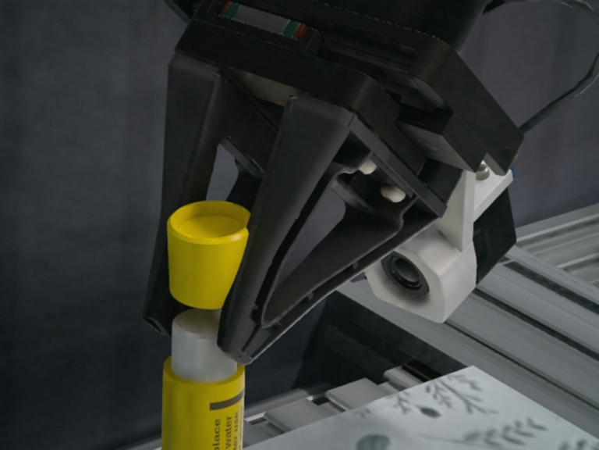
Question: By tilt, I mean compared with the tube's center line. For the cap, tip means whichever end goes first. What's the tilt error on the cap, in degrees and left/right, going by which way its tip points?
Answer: 3° right
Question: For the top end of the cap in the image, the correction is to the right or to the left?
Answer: right
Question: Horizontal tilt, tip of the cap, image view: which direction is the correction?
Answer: Left
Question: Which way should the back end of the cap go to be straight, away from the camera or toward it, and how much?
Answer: Away from the camera, 5 degrees.
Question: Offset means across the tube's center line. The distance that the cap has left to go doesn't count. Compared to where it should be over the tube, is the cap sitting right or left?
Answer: right
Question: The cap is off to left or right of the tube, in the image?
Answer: Right
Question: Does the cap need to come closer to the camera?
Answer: Yes.
